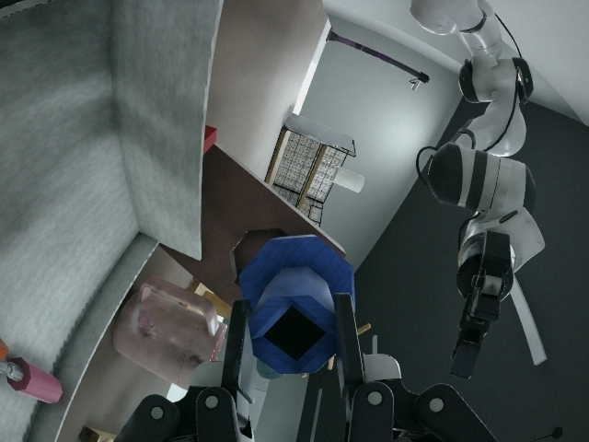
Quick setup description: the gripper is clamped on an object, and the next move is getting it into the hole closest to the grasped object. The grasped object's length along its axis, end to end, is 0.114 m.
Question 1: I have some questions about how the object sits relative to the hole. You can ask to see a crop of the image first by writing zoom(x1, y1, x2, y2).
zoom(130, 140, 420, 430)
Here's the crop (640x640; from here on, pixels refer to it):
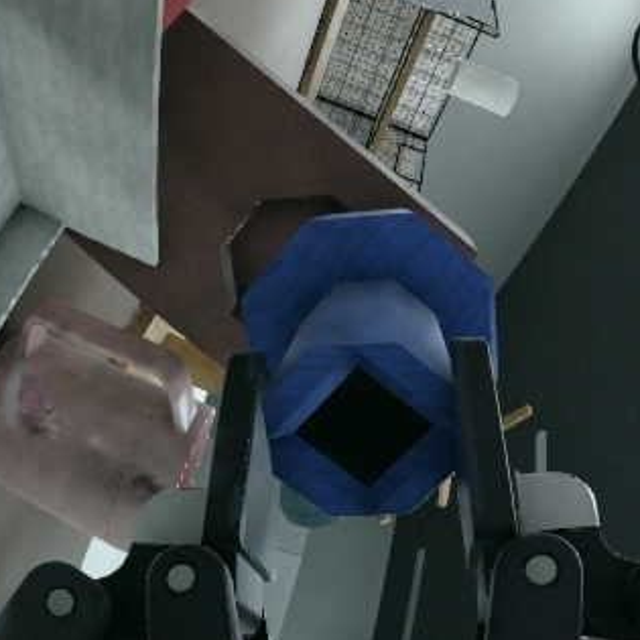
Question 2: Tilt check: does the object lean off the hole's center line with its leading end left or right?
right
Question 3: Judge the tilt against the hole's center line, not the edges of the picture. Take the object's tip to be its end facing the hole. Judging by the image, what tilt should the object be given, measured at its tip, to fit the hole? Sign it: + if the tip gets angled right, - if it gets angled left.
-2°
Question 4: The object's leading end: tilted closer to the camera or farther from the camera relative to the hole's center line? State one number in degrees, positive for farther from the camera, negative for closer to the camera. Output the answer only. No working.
7
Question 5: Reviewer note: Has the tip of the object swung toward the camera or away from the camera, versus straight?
The tip has swung 7° away from the camera.
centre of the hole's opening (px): (304, 278)
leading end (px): (374, 292)
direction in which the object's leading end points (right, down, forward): [0.04, -0.03, 1.00]
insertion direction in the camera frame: [0.02, -0.15, 0.99]
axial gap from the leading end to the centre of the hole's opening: 0.0104 m
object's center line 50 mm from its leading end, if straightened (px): (373, 353)
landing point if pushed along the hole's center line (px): (374, 283)
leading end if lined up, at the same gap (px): (301, 287)
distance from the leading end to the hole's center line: 0.0266 m
